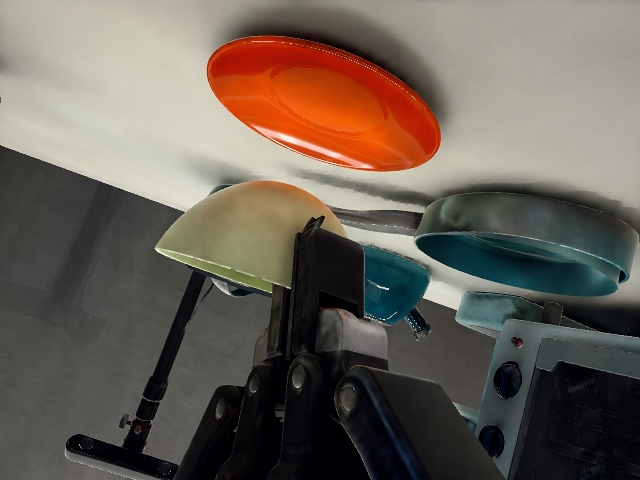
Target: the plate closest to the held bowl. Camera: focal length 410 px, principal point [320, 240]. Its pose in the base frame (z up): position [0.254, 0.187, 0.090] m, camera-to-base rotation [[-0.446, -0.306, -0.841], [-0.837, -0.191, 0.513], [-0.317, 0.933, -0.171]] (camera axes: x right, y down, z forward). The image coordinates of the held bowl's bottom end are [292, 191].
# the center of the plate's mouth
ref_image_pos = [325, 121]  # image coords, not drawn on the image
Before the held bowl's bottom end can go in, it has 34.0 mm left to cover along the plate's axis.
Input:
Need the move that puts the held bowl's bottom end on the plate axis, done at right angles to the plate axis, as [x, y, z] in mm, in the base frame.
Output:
[-1.8, -2.2, 0.0]
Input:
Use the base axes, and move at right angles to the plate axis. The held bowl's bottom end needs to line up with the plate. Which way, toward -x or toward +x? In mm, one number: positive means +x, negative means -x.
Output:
-2
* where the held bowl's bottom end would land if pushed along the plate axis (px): [318, 118]
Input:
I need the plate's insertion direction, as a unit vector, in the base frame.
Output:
[0.00, 0.00, -1.00]
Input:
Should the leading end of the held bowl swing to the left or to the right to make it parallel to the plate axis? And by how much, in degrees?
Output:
right, 0.8°
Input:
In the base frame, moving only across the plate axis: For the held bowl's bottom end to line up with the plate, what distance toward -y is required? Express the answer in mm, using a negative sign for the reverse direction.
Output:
2
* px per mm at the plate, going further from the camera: 1.0
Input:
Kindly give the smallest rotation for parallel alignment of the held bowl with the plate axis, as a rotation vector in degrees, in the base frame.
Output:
[-1, -1, 0]
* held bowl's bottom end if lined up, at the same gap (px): [299, 194]
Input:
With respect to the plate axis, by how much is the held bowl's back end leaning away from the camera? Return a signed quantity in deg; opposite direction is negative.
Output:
-1.3
